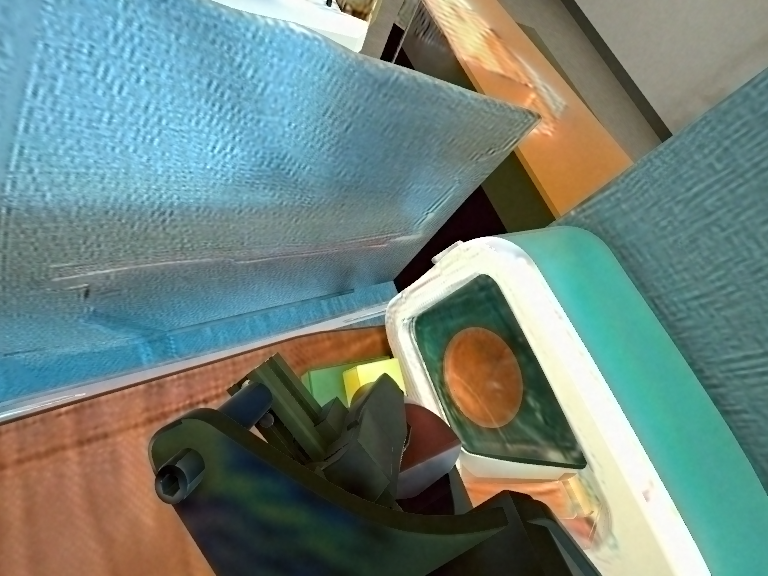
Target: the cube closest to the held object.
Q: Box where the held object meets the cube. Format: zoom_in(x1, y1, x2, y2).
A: zoom_in(250, 316, 510, 576)
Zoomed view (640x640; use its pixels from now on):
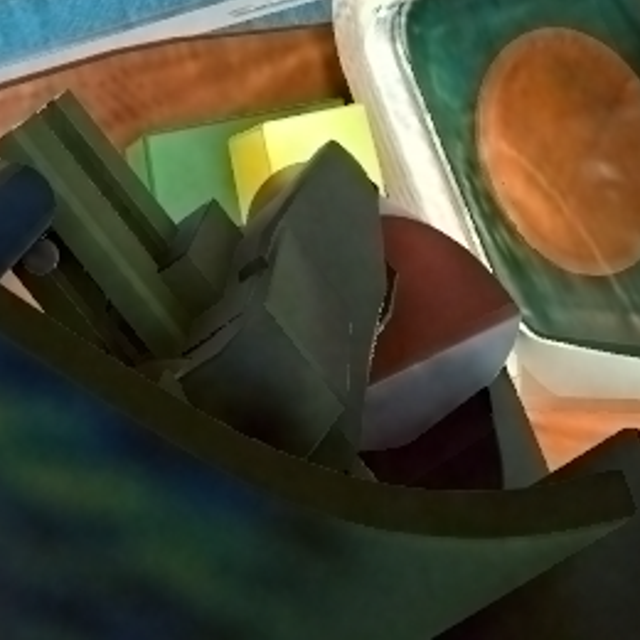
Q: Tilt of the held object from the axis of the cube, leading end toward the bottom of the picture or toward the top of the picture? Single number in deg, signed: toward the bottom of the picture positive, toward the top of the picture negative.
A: -10
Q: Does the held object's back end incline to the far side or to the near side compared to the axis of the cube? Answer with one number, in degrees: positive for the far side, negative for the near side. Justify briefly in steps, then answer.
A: Leading end at (307, 225)
50 mm back along its center line: (362, 291)
If it were straight, that would be at (424, 216)
The difference has a component of 66.1 px to the near side
At about 5.65 px/mm, that's 66.1 / 5.65 = 11.7 mm
Its back end leans asin(11.7 / 50) = 14° that way, so its leading end points to the far side
Answer: -14
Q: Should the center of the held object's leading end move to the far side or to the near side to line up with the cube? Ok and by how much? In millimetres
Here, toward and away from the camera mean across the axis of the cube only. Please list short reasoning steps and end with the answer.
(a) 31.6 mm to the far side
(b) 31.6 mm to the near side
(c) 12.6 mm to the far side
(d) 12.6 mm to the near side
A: Leading end at (307, 225), cube at (328, 172)
Gap along the axis ≈ 13.2 mm
Pushed straight on, it lands at (286, 226)
Its miss has a component of 48.9 px to the near side
Scale that way ≈ 3.87 px/mm
Offset = 48.9 / 3.87 = 12.6 mm
Answer: c
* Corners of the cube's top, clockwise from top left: (260, 122), (365, 100), (394, 220), (286, 253)
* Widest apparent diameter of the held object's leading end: 133 px
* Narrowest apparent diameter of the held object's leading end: 121 px
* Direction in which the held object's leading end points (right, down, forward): [-0.20, 0.19, 0.96]
